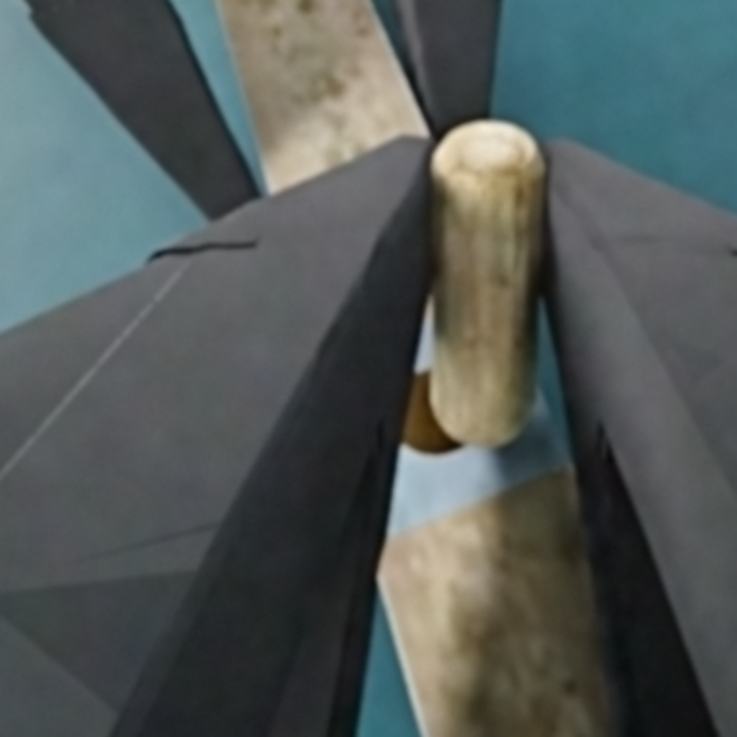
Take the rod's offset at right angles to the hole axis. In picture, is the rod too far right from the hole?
Yes
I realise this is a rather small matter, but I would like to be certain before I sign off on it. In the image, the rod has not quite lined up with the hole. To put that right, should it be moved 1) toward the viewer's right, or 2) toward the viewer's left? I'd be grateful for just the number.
2
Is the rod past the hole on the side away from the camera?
No
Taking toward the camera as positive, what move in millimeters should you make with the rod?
-3.3 mm
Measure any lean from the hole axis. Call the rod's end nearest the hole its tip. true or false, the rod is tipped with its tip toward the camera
true
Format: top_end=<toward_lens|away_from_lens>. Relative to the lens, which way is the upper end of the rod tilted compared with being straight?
top_end=away_from_lens
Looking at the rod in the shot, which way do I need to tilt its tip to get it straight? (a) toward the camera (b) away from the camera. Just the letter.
b
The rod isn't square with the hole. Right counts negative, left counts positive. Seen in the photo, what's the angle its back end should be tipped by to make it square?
8°
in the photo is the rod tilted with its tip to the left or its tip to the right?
left
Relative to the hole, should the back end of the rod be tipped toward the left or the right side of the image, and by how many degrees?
Toward the left side, 8 degrees
